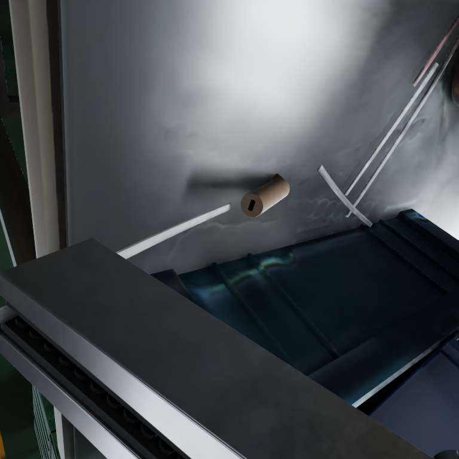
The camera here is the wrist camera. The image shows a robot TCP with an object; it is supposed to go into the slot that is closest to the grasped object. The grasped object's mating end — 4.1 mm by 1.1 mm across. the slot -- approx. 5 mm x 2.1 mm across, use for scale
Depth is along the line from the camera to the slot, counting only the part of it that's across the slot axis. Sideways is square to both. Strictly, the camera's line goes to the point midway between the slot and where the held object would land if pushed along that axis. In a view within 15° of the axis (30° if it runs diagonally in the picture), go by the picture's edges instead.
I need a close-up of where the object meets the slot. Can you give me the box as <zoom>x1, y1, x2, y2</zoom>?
<zoom>190, 160, 290, 260</zoom>
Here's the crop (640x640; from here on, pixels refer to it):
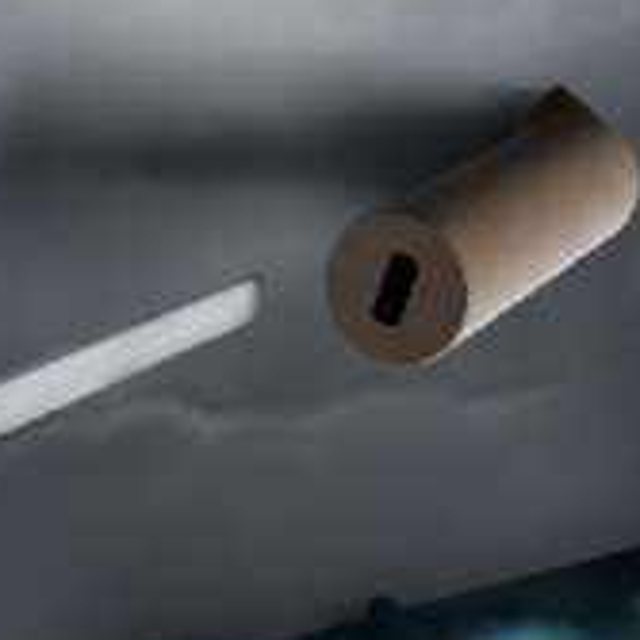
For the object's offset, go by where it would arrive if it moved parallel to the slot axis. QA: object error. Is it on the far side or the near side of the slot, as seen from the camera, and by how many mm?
Far side, 8.8 mm
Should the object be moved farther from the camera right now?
No
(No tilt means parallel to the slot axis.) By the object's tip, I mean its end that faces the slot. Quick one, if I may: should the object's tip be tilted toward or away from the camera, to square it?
Toward
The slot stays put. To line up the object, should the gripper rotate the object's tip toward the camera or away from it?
Rotate the tip 3.8° toward the camera.
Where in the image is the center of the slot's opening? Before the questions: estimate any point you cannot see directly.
(395, 290)
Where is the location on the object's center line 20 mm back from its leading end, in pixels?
(113, 365)
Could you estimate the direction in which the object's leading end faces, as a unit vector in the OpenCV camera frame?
[0.40, -0.25, 0.88]
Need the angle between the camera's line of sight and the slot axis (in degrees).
27.3
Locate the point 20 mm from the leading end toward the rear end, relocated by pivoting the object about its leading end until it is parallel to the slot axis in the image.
(100, 379)
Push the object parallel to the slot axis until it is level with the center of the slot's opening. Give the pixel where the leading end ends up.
(259, 292)
